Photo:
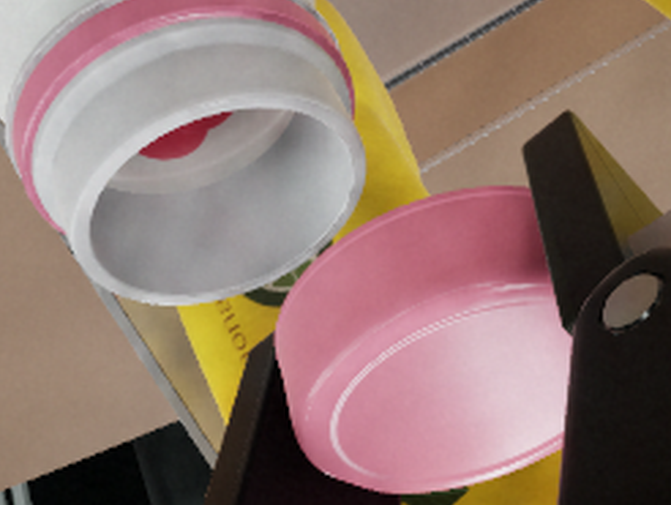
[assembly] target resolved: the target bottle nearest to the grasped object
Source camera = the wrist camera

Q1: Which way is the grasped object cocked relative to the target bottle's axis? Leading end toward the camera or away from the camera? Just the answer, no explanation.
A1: Away
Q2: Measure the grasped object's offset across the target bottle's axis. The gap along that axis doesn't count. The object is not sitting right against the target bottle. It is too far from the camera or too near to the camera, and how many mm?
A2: Too far from the camera, by 9.8 mm.
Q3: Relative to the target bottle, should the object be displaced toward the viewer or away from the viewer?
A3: Toward the viewer
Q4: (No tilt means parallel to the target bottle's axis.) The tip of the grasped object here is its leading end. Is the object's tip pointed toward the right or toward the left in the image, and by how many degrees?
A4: Toward the right, 9°
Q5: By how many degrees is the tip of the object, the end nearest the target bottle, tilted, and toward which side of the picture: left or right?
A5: 9° to the right
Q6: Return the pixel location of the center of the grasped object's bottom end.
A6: [450, 312]
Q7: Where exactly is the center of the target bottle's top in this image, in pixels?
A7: [229, 210]
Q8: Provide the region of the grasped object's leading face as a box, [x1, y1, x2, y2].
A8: [274, 184, 615, 413]
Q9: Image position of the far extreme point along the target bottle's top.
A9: [276, 282]
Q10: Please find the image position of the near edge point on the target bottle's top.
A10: [168, 116]
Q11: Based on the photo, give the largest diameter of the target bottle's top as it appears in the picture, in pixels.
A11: 310 px
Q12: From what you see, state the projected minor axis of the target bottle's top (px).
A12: 194 px
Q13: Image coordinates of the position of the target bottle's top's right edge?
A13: [365, 144]
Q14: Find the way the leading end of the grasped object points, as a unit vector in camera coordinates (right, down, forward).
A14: [-0.28, -0.71, 0.65]
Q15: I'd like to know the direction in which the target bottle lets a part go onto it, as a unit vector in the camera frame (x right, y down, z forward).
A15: [-0.44, -0.72, 0.53]
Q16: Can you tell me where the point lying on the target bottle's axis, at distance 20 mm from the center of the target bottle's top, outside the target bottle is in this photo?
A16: [290, 349]
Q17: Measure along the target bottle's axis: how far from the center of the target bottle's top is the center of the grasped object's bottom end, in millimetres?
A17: 19.7 mm
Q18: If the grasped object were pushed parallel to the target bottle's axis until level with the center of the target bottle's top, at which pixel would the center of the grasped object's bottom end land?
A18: [382, 191]
